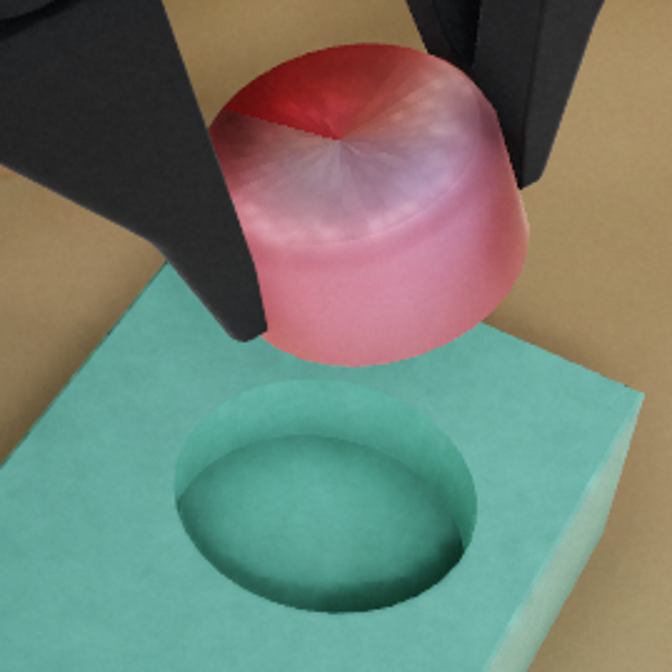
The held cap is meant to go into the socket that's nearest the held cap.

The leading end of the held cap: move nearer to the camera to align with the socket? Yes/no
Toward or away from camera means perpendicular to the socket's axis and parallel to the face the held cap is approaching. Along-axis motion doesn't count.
Yes

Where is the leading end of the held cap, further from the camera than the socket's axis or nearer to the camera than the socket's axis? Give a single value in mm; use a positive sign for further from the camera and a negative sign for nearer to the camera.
11

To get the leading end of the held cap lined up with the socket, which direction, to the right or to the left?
Left

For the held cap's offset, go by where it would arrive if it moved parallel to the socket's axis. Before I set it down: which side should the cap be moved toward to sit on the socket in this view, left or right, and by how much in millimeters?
Left, 1 millimeter

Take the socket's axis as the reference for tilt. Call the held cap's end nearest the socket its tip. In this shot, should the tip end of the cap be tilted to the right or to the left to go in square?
It should be tilted to the left.

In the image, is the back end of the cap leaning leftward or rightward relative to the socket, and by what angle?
Leftward, 20°

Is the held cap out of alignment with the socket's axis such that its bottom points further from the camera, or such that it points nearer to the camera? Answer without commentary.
Further

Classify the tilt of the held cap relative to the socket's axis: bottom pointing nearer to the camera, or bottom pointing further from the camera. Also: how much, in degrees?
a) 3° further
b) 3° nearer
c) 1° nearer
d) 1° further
a
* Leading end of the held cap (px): (380, 252)
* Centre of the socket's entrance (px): (327, 492)
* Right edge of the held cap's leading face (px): (529, 242)
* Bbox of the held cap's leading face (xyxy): [234, 147, 528, 365]
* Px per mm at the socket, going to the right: 8.9
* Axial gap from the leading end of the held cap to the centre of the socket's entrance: 28 mm
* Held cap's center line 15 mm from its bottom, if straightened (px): (397, 151)
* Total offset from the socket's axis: 11 mm
